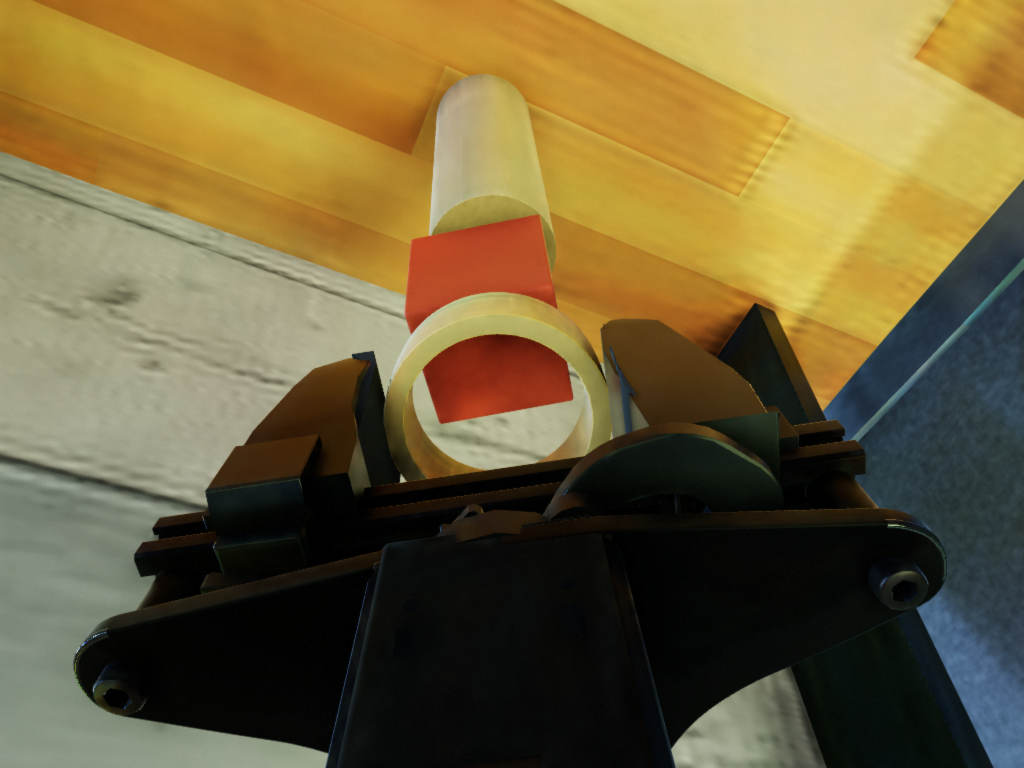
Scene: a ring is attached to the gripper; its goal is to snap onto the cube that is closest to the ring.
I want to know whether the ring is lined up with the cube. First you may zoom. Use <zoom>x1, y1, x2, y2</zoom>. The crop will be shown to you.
<zoom>310, 220, 610, 520</zoom>
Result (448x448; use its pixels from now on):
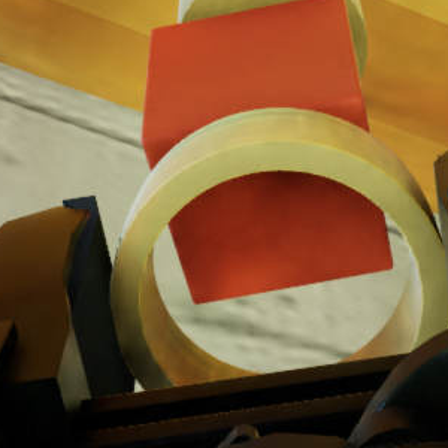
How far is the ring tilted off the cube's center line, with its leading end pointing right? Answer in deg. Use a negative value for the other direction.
1
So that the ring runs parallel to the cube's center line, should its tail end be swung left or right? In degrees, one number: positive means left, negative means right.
-1
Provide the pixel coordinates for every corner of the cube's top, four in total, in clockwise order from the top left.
(137, 138), (364, 95), (396, 272), (192, 308)
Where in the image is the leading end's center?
(281, 259)
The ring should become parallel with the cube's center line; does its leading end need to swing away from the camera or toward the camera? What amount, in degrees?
toward, 16°
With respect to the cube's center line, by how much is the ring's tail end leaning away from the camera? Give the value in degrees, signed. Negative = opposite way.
-16
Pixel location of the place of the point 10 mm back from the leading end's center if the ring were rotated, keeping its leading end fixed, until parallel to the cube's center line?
(284, 308)
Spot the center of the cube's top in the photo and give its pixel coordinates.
(273, 208)
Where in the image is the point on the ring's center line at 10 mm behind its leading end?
(281, 289)
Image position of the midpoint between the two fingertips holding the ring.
(280, 261)
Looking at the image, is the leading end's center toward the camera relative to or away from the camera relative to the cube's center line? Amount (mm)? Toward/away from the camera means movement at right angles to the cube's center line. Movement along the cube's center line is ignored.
away, 2.3 mm
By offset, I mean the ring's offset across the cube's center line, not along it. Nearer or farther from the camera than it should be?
farther
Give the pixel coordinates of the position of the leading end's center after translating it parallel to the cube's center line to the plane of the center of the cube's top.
(278, 221)
